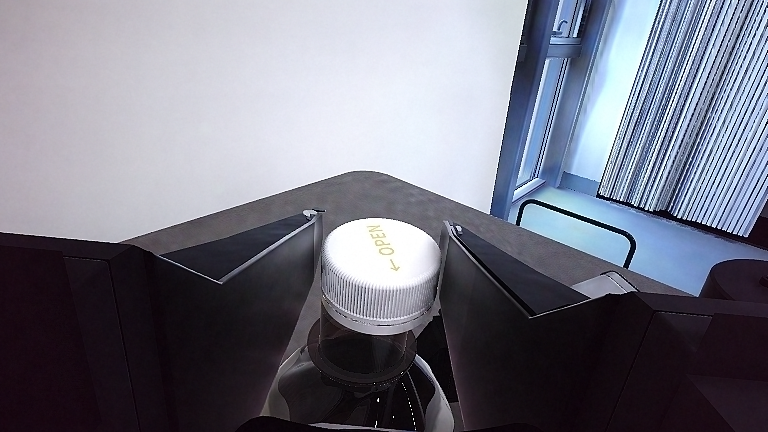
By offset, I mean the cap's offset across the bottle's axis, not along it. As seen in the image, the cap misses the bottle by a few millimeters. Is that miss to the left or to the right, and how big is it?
To the right, 2.7 mm
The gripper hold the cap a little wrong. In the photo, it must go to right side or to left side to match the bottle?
Left side
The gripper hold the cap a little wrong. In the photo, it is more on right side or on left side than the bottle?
Right side
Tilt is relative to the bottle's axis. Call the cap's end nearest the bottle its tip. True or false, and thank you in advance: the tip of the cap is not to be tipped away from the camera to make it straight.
True
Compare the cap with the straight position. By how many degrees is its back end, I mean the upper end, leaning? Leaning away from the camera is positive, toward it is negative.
-3°
